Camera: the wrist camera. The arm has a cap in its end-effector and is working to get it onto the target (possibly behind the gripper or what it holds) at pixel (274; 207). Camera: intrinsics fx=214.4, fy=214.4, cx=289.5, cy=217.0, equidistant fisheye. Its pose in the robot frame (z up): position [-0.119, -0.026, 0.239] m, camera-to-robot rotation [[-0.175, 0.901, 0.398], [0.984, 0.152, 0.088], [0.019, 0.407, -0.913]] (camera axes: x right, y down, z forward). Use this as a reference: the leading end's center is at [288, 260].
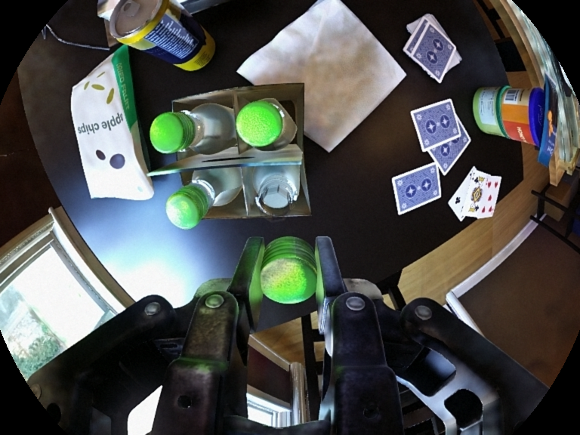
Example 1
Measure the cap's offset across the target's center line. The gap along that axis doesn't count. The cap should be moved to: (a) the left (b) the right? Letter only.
a
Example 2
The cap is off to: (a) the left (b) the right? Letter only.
b
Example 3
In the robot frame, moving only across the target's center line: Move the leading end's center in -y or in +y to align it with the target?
-y
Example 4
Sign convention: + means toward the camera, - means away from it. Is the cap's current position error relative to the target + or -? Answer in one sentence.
The error is -.
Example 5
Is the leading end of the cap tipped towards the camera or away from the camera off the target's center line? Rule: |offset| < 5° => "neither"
neither
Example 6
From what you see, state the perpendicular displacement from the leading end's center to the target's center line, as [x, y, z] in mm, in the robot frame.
[-11.6, -10.0, 0.0]
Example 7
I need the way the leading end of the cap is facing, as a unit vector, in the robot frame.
[0.03, 0.02, -1.00]
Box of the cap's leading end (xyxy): [261, 235, 315, 280]
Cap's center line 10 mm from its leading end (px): [288, 272]
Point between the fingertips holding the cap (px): [289, 254]
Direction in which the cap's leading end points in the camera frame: [0.00, -0.38, 0.93]
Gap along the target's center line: 0.035 m
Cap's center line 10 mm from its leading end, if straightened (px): [289, 273]
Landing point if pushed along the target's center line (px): [288, 227]
